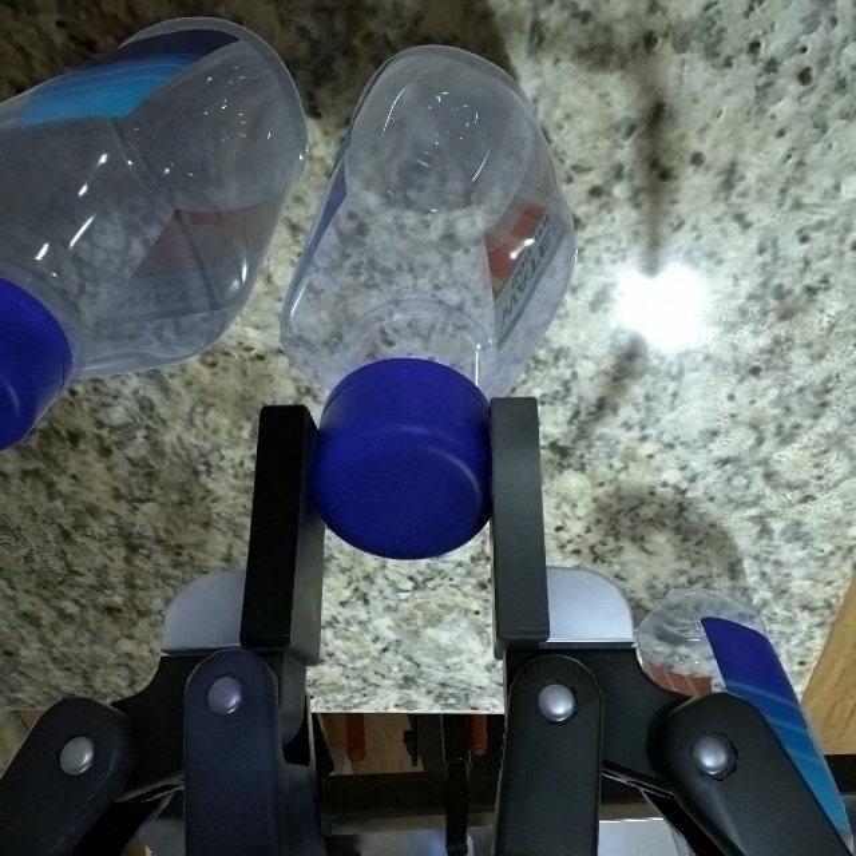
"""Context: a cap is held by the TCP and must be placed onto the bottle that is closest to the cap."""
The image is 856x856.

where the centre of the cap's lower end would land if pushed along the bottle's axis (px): (411, 404)
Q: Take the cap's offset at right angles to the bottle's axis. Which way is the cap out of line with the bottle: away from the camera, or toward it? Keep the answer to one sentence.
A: It is out of line toward the camera.
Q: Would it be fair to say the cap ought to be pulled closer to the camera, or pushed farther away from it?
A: pushed
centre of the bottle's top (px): (413, 414)
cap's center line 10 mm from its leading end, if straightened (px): (404, 467)
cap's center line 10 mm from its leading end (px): (405, 468)
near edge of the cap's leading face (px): (415, 356)
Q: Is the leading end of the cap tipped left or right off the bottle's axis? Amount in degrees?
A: 1° left
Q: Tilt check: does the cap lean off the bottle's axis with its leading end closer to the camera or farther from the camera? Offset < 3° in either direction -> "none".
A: none
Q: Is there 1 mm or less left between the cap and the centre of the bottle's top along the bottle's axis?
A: no
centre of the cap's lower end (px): (408, 430)
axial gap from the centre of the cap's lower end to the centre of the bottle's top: 7.9 mm
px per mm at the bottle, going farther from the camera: 4.3
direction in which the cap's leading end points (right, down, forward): [0.03, -0.62, 0.79]
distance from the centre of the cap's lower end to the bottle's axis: 2.3 mm
